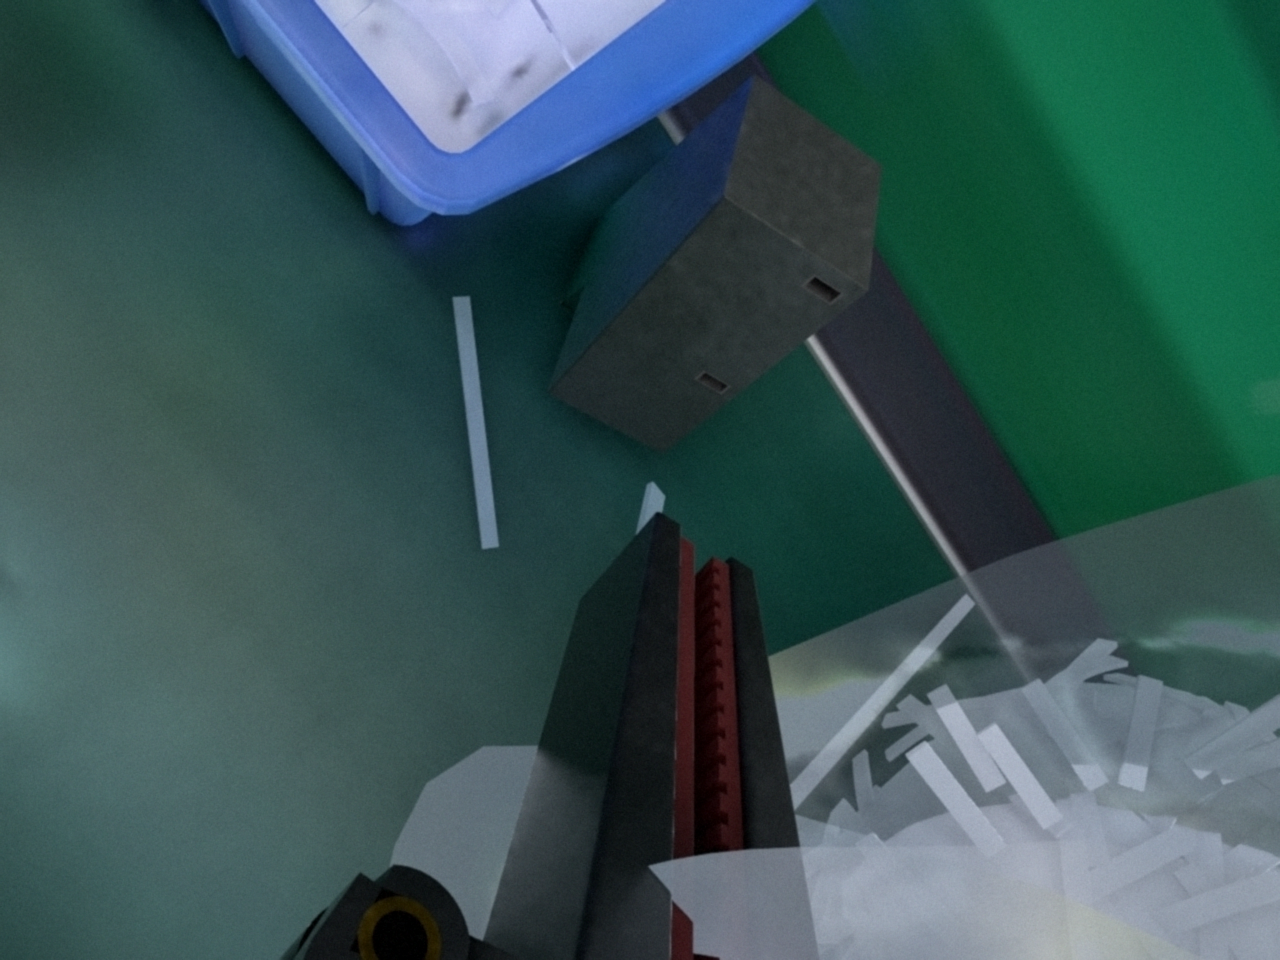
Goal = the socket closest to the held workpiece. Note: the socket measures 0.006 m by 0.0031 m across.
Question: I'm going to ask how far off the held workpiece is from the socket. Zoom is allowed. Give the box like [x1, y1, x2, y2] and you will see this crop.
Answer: [570, 280, 820, 530]
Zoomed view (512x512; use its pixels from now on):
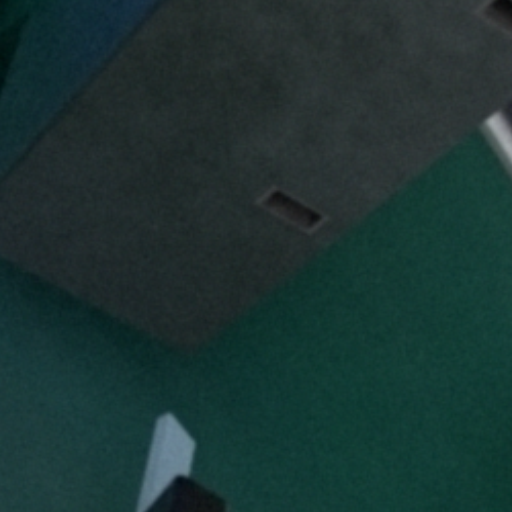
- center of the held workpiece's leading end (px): (176, 430)
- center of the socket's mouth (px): (292, 210)
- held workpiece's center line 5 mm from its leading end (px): (169, 465)
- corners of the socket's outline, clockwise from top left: (260, 203), (276, 189), (324, 216), (307, 230)
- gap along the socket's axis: 30 mm
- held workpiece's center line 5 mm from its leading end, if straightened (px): (165, 474)
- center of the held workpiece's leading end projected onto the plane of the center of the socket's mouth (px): (234, 198)

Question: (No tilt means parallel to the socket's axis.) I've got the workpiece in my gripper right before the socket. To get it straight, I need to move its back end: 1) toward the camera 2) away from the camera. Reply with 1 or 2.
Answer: 2

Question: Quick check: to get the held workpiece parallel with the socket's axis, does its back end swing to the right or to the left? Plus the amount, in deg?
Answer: 2° left

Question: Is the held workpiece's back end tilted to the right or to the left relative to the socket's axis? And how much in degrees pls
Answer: 2° right

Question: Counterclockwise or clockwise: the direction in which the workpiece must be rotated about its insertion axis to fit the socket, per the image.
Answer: counterclockwise

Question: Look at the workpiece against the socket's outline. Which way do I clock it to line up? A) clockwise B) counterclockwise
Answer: B
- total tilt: 17°
